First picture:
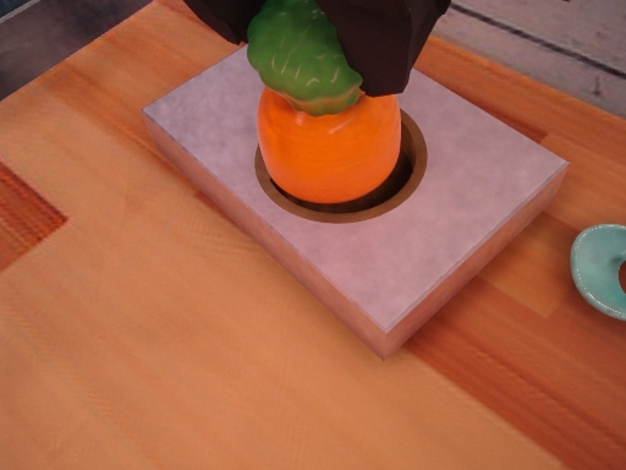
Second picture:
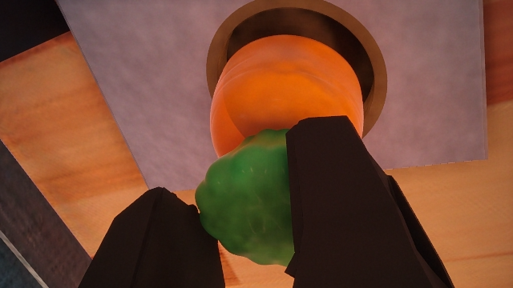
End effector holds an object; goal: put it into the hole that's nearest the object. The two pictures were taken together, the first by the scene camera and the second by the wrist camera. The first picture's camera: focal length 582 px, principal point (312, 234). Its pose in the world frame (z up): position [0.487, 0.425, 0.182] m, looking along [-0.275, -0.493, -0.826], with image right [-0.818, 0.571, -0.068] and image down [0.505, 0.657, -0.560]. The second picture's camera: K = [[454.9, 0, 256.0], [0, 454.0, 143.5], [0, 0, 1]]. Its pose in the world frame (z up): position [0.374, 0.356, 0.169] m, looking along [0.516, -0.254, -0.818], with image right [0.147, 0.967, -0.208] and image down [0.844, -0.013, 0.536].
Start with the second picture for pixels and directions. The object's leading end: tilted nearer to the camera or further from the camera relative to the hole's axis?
nearer
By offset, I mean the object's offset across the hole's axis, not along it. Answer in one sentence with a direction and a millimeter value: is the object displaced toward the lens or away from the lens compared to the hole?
It is displaced 2.3 mm away from the lens.
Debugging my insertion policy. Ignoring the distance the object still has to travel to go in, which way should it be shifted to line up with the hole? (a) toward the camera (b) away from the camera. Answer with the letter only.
a
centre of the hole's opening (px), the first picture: (339, 152)
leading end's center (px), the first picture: (331, 146)
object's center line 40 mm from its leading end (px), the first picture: (316, 32)
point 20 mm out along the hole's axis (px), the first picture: (337, 97)
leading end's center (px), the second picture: (287, 100)
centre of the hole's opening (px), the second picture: (291, 86)
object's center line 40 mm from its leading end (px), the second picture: (271, 211)
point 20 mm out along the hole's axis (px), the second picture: (278, 124)
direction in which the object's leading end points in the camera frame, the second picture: [0.13, -0.61, 0.78]
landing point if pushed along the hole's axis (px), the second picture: (289, 94)
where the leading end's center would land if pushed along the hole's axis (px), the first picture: (331, 154)
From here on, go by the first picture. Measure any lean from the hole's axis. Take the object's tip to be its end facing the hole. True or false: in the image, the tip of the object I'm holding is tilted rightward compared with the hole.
True
